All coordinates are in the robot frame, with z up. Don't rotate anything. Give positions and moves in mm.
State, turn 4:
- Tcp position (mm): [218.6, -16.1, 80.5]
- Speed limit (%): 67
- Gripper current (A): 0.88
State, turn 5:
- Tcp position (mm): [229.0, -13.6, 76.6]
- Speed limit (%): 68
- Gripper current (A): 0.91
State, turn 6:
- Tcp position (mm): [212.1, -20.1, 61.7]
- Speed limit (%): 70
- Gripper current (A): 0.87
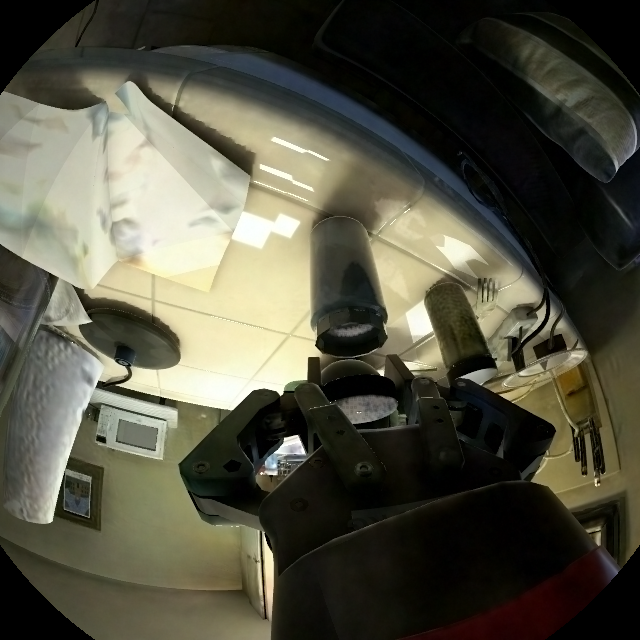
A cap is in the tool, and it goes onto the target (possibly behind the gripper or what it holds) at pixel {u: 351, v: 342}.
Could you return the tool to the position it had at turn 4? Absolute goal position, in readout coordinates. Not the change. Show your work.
Now at [212.1, -20.1, 61.7]
Move by [6.5, 4.0, 18.8]
x: 212.1 + 6.5 = 218.6
y: -20.1 + 4.0 = -16.1
z: 61.7 + 18.8 = 80.5
Answer: [218.6, -16.1, 80.5]
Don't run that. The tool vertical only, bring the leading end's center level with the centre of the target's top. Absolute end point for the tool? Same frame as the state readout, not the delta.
[212.1, -20.1, 42.0]
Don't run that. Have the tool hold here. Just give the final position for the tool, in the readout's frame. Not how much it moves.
[212.1, -20.1, 61.7]
